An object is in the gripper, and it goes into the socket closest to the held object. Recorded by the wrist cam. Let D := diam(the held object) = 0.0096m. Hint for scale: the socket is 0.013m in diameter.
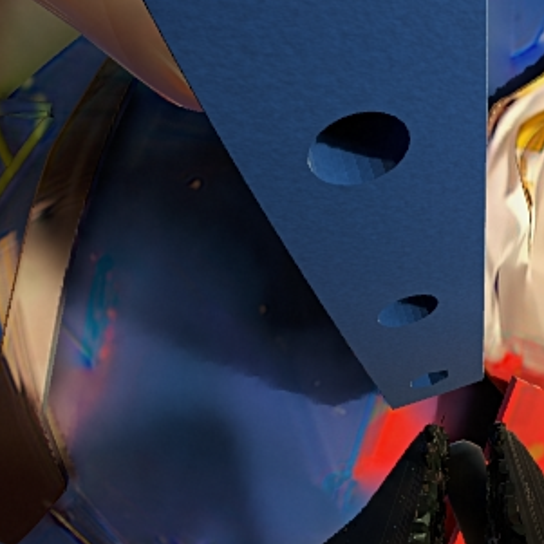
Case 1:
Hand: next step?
Swing the object's rear end 15 deg toward the camera, pivoting on its leading end. Shift the object 4.3 mm toward the camera. Then slide it straight in.
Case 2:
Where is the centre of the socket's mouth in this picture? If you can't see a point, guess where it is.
(408, 311)
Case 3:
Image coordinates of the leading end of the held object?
(453, 444)
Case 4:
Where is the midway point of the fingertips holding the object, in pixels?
(466, 451)
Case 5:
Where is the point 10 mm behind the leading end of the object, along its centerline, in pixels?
(470, 490)
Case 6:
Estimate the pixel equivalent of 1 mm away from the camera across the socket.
2.0
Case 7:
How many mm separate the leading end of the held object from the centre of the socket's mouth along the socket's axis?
28.3 mm
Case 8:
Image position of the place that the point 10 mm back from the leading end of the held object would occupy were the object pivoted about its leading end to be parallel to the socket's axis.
(470, 491)
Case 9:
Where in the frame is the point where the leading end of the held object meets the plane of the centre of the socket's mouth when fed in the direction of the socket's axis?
(410, 319)
